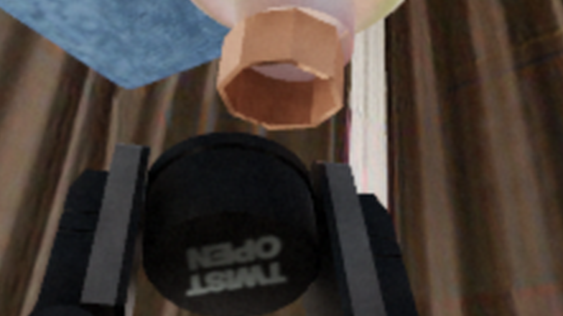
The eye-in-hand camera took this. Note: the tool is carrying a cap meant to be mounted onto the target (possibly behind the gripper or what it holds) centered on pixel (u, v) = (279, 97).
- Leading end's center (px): x=228, y=195
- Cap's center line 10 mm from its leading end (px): x=228, y=236
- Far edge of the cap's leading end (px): x=226, y=251
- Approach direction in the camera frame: [0.14, -0.81, 0.57]
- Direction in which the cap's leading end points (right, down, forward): [0.02, -0.60, 0.80]
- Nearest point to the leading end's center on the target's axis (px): x=268, y=204
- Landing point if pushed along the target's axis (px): x=243, y=89
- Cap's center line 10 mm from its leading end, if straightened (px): x=221, y=245
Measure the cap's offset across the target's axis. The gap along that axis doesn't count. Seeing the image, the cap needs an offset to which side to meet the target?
The right
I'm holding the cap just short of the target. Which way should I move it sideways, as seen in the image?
Right.
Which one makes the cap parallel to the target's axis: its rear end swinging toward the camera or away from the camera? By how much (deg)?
Away, 19°
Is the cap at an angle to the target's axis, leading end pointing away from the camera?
Yes
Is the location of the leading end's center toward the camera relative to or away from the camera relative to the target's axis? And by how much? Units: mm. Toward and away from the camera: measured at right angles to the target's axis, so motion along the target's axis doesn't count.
Toward, 1.4 mm
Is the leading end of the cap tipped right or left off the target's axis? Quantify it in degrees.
Left, 7°
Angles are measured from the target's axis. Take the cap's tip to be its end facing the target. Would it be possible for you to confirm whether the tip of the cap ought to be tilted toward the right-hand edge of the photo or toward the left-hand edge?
It ought to be tilted toward the right-hand edge.
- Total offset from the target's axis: 8.0 mm
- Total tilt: 20°
